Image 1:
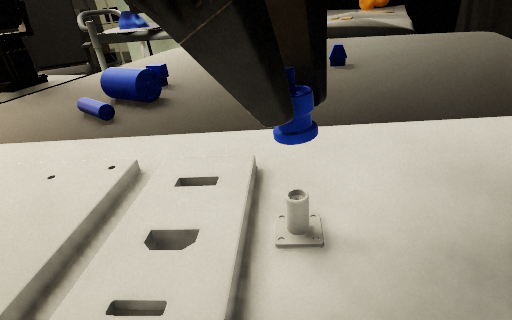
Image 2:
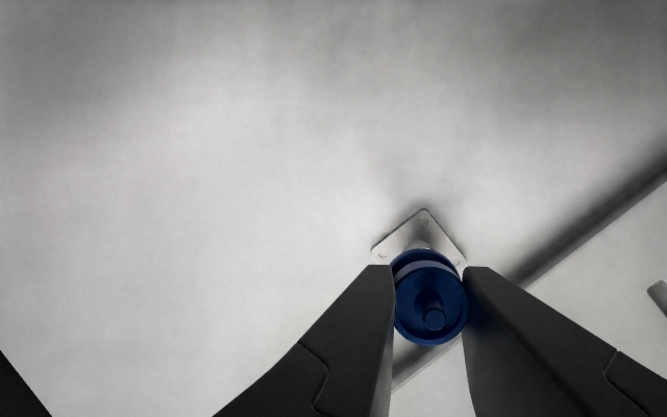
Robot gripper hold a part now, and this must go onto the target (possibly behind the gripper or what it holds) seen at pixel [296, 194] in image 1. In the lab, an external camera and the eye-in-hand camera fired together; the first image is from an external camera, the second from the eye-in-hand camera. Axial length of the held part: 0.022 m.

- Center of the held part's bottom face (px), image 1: [295, 136]
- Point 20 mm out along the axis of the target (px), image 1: [295, 144]
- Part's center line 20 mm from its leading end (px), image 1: [288, 74]
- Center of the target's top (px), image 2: [423, 264]
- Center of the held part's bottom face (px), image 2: [420, 286]
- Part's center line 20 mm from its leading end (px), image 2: [433, 315]
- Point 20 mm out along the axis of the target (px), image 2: [431, 278]
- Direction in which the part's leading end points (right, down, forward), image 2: [0.04, -0.11, 0.99]
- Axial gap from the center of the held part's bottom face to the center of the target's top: 21.7 mm
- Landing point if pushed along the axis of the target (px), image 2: [413, 270]
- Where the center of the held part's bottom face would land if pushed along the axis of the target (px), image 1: [297, 190]
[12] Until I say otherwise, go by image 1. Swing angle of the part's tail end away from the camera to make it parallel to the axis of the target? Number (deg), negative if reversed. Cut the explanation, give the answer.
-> -1
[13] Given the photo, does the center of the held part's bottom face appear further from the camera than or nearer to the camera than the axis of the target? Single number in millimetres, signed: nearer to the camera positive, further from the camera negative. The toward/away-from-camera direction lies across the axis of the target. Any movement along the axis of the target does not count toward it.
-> -2.6
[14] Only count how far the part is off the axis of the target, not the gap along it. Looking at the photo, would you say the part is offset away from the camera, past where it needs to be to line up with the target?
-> Yes
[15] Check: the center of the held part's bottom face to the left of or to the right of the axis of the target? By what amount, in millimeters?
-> Right, 0.4 mm
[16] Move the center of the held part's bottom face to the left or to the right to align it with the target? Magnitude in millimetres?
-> Left, 0.4 mm
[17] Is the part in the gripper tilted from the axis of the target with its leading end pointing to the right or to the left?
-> Right
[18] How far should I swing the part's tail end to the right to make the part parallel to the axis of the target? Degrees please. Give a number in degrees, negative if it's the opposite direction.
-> 4
